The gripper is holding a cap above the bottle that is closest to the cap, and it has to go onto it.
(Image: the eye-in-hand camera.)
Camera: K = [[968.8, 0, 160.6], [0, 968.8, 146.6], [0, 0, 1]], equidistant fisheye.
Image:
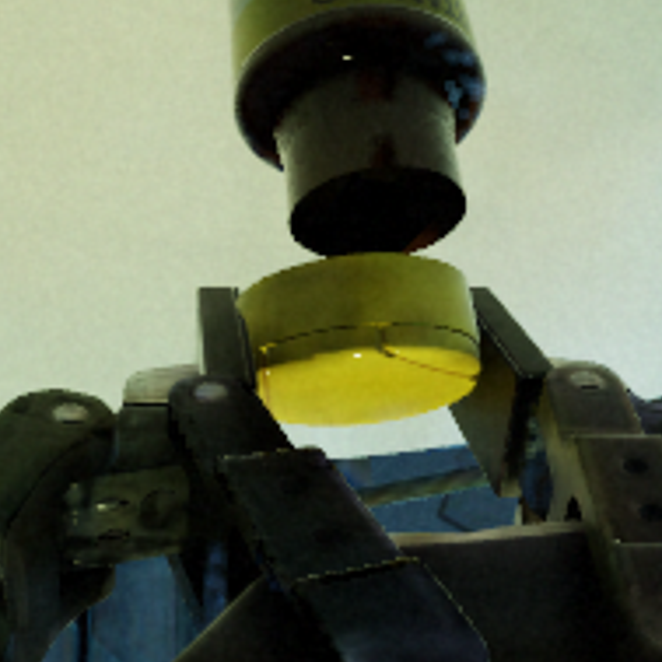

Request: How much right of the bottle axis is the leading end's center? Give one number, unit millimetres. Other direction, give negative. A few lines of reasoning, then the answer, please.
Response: Leading end at x=352, y=301, bottle at x=378, y=217
Gap along the axis ≈ 16.7 mm
Pushed straight on, it lands at x=342, y=217
Its miss has a component of 34.9 px left
Scale that way ≈ 5.63 px/mm
Offset = 34.9 / 5.63 = 6.2 mm
Final answer: -6.2
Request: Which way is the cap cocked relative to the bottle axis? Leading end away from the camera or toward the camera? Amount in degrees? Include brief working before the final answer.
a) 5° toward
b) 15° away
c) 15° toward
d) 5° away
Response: If it were straight, the cap would be seen about 64° from end-on
It's seen about 69° from end-on
Its rear end leans 69 - 64 = 5° away from the camera, so its leading end points toward the camera
Final answer: a
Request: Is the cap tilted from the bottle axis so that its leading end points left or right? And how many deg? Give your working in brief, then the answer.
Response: Leading end at x=352, y=301
10 mm back along its center line: x=357, y=358
If it were straight, that would be at x=358, y=356
The difference has a component of 0.8 px left
At about 6.12 px/mm, that's 0.8 / 6.12 = 0.1 mm
Its rear end leans asin(0.1 / 10) = 1° that way, so its leading end points right
Final answer: Right, 1°
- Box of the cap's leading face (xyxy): [236, 253, 468, 340]
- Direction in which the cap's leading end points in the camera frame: [-0.01, -0.86, 0.51]
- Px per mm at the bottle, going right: 5.6
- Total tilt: 5°
